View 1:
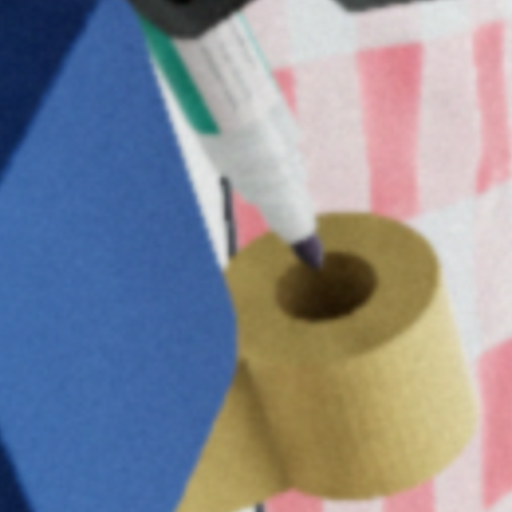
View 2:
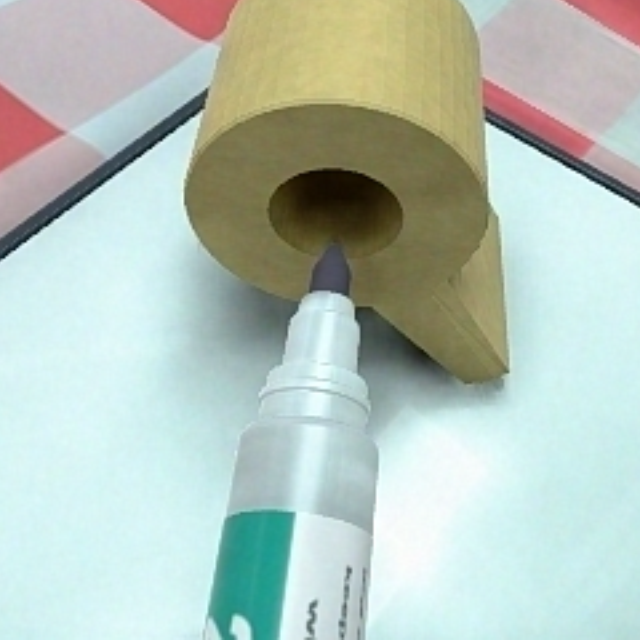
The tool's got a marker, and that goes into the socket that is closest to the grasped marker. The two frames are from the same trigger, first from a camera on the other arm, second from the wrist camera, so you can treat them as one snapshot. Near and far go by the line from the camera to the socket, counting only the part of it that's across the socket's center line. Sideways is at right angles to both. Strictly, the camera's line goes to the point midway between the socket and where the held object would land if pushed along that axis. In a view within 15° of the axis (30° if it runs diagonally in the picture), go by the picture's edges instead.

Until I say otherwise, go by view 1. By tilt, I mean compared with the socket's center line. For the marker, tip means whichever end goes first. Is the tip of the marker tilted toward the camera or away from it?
toward
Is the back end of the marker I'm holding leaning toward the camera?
No.
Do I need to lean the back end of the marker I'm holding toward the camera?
Yes.
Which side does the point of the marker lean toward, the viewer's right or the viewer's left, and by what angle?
The viewer's right, 8°
